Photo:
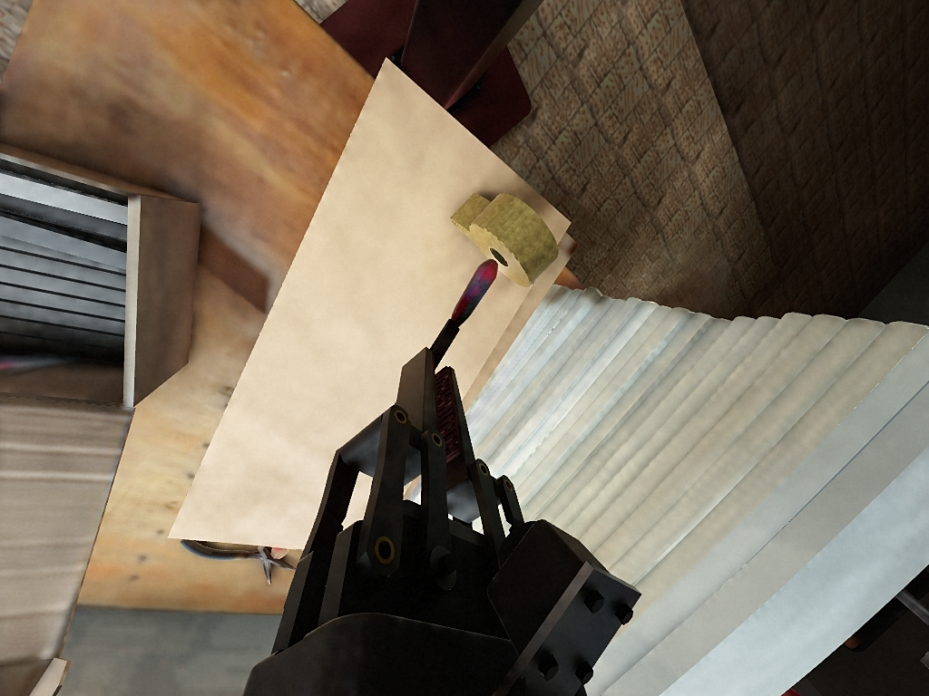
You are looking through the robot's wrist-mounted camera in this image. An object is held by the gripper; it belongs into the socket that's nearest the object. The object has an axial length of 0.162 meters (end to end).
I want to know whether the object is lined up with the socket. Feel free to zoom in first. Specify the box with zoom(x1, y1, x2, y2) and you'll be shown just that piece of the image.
zoom(430, 240, 530, 340)
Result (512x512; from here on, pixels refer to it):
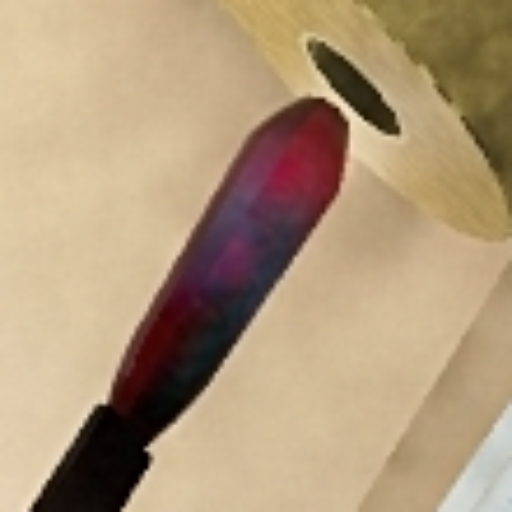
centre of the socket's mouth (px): x=353, y=88
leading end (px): x=321, y=119
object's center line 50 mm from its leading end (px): x=164, y=370
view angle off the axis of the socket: 76 degrees
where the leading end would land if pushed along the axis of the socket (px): x=352, y=87
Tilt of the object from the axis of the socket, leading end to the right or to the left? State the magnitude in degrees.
left, 10 degrees
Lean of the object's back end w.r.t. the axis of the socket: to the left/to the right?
right
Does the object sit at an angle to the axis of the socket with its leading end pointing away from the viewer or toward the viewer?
away
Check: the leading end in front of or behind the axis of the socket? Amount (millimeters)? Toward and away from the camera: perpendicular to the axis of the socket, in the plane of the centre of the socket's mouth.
Can't tell exactly from this view: somewhere between 3 mm in front and 10 mm behind. A closer look or another angle would help.
